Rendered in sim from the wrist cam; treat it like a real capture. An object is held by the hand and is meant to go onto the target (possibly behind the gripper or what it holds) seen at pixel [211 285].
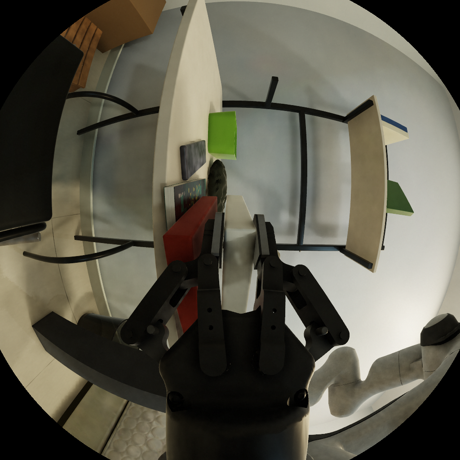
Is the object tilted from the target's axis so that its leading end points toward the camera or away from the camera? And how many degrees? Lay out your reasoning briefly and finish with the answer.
If it were straight, the object would be seen about 86° from end-on
It's seen about 90° from end-on
Its back end leans 90 - 86 = 4° away from the camera, so its leading end points toward the camera
Answer: 4 degrees toward

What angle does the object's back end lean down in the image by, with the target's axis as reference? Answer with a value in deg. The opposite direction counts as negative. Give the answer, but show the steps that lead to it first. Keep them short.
Leading end at (222, 281)
20 mm back along its center line: (238, 282)
If it were straight, that would be at (238, 282)
The difference has a component of 0.2 px up in the image
At about 0.76 px/mm, that's 0.2 / 0.76 = 0.3 mm
Its back end leans asin(0.3 / 20) = 1° that way, so its leading end points down in the image
Answer: -1
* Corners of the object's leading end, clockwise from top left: (226, 194), (222, 300), (219, 367), (224, 228)
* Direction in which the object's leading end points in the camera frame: [-1.00, -0.05, -0.02]
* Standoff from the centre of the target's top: 15.0 mm
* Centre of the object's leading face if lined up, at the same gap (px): (222, 286)
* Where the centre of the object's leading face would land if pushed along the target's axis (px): (211, 281)
